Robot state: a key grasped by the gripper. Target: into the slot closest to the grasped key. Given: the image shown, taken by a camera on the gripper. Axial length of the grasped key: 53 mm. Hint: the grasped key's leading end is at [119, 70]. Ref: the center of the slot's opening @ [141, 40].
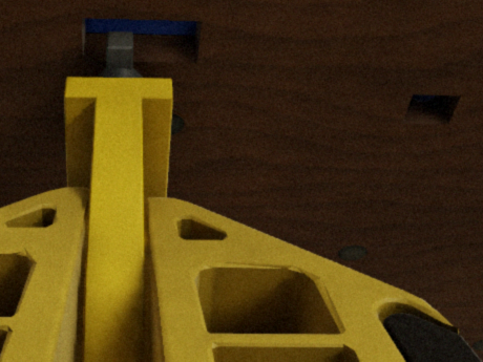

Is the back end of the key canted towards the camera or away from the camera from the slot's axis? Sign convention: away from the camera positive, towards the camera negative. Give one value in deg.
-7
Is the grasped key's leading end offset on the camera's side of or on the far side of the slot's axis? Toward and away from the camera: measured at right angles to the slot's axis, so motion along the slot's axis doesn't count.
far side
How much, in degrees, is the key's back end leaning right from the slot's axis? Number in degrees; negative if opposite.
1
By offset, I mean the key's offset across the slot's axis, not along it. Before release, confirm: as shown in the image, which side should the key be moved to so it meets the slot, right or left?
Right
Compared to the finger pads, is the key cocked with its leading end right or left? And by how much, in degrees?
left, 1 deg
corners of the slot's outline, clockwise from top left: [82, 18], [201, 21], [196, 62], [83, 59]
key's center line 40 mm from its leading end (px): [114, 305]
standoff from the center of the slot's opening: 1.5 mm
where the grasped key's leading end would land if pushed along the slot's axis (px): [119, 63]
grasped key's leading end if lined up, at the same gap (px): [140, 47]
